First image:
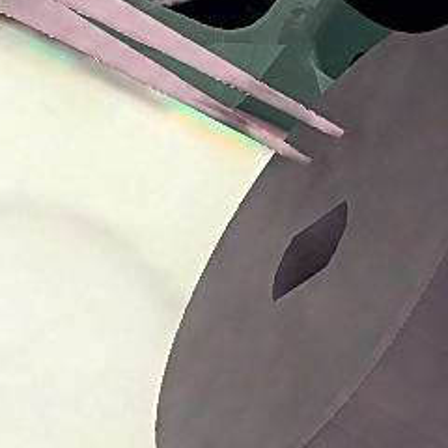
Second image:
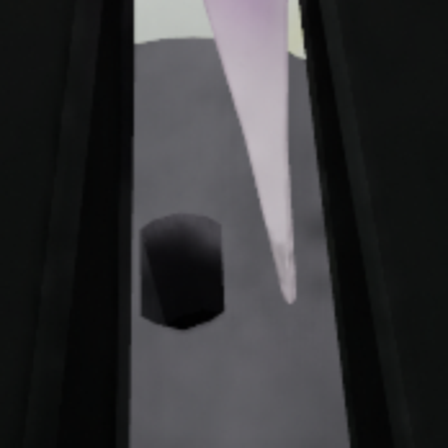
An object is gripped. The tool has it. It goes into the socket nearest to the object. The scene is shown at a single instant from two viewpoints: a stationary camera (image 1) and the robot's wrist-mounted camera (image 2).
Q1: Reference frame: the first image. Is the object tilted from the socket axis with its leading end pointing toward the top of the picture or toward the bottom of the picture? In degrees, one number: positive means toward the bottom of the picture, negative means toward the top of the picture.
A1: -2
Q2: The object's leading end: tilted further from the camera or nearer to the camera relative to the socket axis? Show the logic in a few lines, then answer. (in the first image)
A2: If it were straight, the object would be seen about 71° from end-on
It's seen about 74° from end-on
Its tail end leans 74 - 71 = 3° further from the camera, so its leading end points nearer to the camera
=> Nearer
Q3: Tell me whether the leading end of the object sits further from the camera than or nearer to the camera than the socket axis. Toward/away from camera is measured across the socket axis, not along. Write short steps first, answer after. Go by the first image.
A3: The first image: leading end at [324, 148], socket at [309, 251]
The second image: leading end at [288, 269], socket at [181, 270]
Let g be the gap along the axis, d the offset away from the first image's camera, and s the offset downward in the first image
s ≈ -7.6 mm
In the first image it looks 3.3 mm out along the axis: 0.94 g + 0.35 d + 0.01 s = 3.3
In the second image it looks 8.2 mm across the axis (right is positive): 0.78 d - 0.63 s = 8.2
Solving: g = 2.0 mm, d = 4.4 mm
=> Further
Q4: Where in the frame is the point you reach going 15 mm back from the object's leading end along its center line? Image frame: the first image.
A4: [166, 61]
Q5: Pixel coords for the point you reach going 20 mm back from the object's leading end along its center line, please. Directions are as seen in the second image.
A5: [266, 127]
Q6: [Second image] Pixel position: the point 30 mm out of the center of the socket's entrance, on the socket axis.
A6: [133, 76]
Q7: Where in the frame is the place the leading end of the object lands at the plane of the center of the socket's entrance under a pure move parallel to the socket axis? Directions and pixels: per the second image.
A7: [289, 280]
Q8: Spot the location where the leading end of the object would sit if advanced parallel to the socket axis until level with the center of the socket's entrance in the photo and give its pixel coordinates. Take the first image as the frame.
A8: [344, 160]
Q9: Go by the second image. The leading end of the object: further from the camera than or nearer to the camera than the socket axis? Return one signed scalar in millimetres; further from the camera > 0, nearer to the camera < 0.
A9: -2.7
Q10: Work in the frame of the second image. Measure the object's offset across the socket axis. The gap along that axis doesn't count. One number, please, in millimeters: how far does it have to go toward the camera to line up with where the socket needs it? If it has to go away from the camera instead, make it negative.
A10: -2.7 mm
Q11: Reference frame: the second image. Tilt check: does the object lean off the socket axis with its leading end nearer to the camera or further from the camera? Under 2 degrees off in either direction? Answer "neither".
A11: Nearer
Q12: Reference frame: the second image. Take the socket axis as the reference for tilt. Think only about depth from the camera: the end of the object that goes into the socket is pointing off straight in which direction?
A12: Toward the camera
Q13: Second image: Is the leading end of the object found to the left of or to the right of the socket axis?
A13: Right
